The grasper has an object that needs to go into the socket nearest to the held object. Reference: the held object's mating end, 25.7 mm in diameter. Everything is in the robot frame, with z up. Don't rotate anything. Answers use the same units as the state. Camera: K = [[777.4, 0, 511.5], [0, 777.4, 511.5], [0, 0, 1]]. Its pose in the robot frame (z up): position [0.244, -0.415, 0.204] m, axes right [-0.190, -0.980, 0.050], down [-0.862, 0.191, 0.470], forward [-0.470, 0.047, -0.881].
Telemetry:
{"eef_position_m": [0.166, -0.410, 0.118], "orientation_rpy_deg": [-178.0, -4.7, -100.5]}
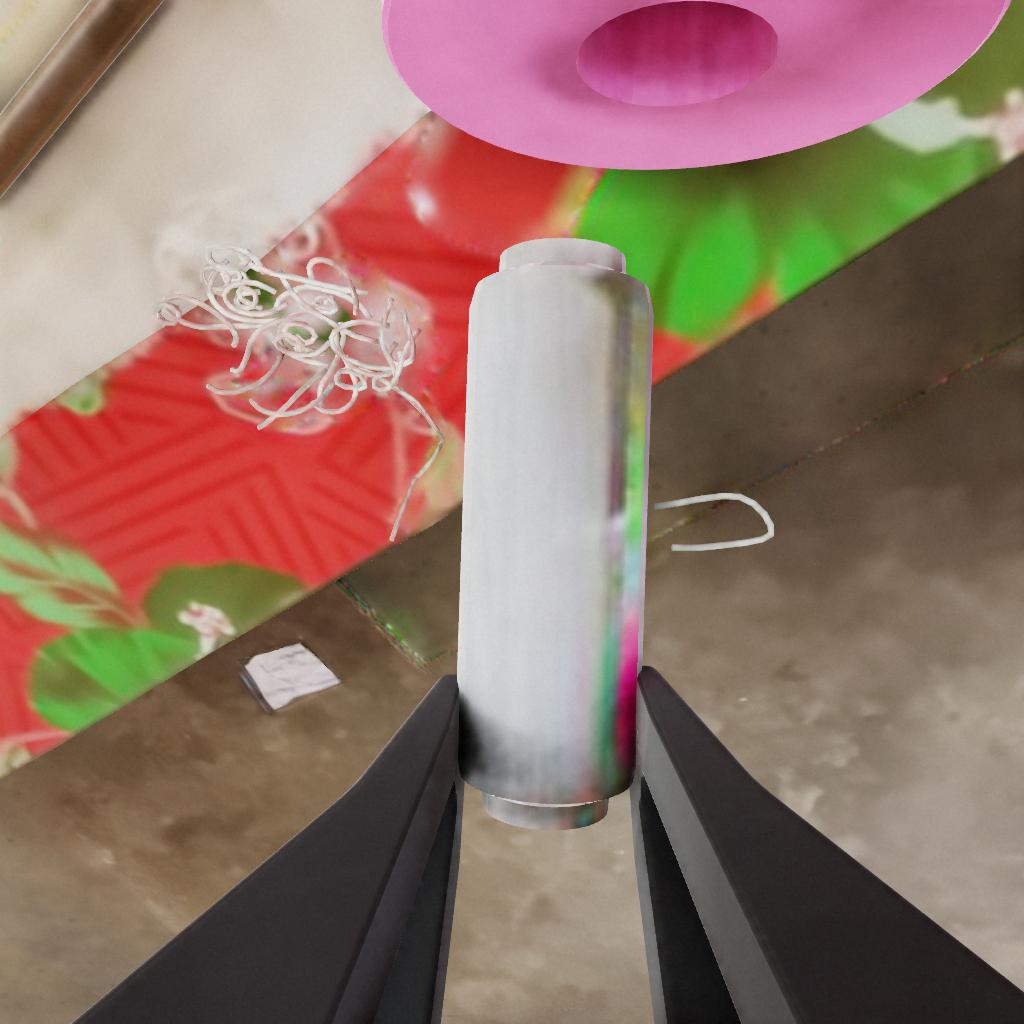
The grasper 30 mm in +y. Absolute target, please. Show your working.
Now at [0.166, -0.410, 0.118]
Move by [0.000, 0.030, 0.000]
x: 0.166 + 0.000 = 0.166
y: -0.410 + 0.030 = -0.380
z: 0.118 + 0.000 = 0.118
=> [0.166, -0.380, 0.118]
